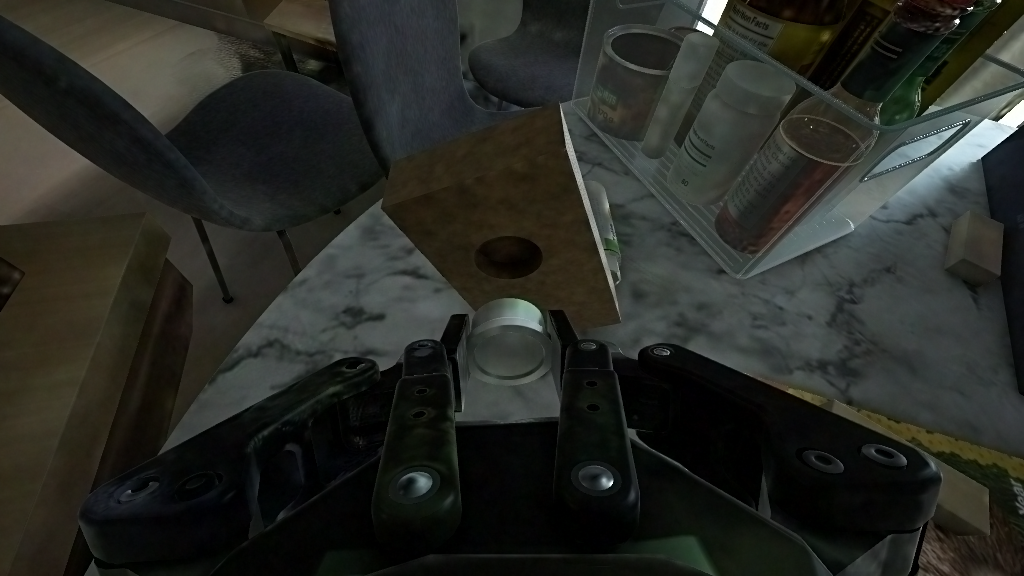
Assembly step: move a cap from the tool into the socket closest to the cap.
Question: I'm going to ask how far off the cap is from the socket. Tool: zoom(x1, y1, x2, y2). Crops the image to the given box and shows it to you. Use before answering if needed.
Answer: zoom(420, 160, 660, 400)
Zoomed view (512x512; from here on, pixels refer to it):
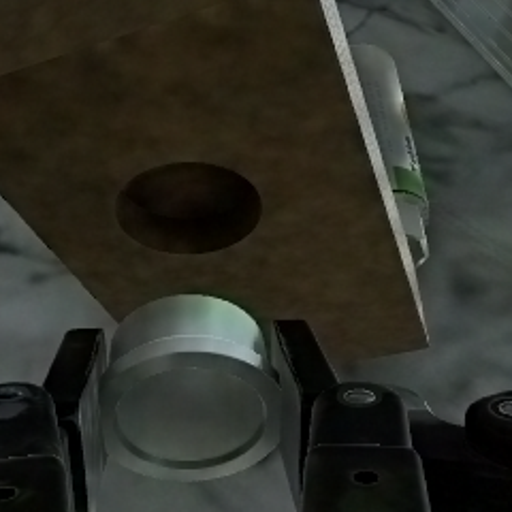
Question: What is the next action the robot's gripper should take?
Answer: Swing the cap's tail end 16° farther from the camera, pivoting on its leading end. Then guide it straight in.
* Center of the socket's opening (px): [188, 211]
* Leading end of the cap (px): [187, 351]
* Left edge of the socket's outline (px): [114, 212]
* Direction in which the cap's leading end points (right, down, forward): [-0.04, -0.64, 0.77]
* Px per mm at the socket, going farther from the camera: 3.0
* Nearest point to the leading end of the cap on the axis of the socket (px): [190, 351]
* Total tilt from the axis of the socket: 16°
